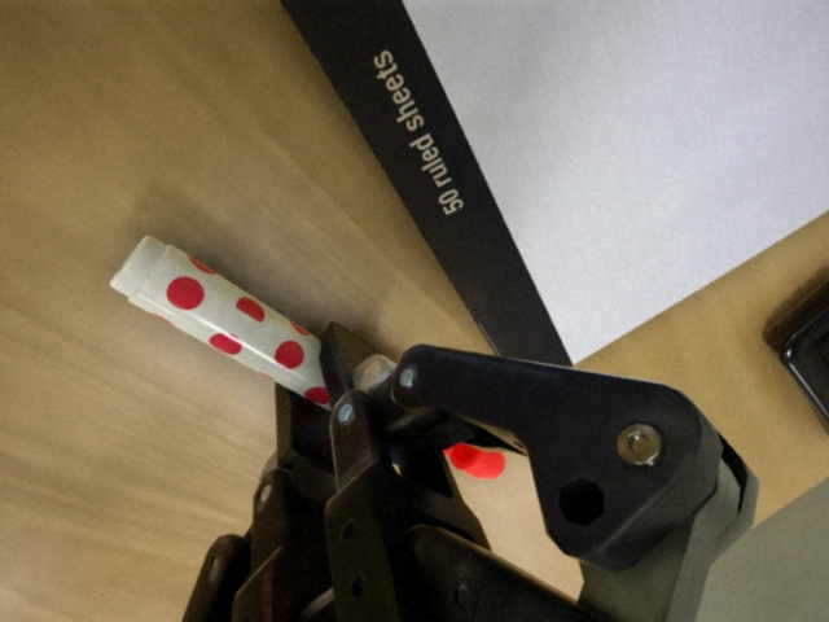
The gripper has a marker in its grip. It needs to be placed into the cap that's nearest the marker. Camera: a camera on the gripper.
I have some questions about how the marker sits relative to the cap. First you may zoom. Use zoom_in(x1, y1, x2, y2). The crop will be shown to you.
zoom_in(400, 390, 530, 520)
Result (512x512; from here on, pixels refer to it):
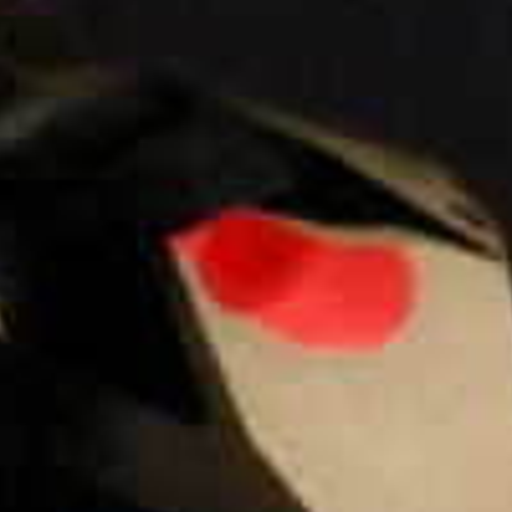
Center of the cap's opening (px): (259, 227)
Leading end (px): (186, 233)
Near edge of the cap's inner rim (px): (302, 252)
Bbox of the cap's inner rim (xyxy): [207, 164, 312, 292]
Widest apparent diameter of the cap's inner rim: 135 px
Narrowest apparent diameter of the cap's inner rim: 96 px
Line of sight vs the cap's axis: 45°
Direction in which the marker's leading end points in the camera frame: [0.67, 0.53, 0.51]
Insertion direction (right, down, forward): [0.68, 0.53, 0.51]
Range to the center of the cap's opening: 18.9 cm
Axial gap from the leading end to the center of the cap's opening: 11.9 mm
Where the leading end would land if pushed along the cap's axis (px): (262, 278)
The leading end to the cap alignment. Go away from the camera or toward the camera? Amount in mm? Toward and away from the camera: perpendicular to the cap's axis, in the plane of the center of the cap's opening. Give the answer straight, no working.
3.7 mm away
